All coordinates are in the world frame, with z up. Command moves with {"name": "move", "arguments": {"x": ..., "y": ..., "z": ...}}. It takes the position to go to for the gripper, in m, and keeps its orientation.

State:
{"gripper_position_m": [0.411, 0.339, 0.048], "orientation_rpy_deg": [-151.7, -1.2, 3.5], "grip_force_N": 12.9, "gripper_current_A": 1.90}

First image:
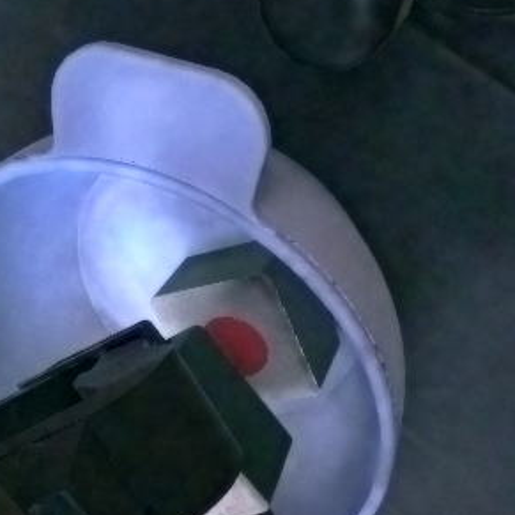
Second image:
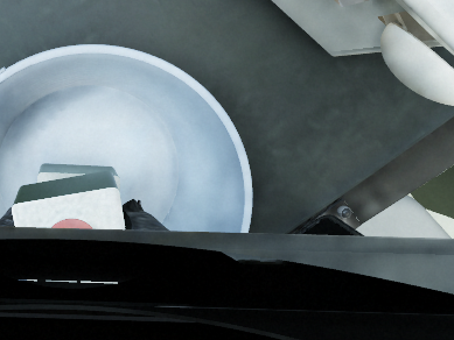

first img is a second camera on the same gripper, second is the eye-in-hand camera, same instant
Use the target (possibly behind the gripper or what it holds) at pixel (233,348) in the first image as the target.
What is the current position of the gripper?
[0.411, 0.339, 0.048]
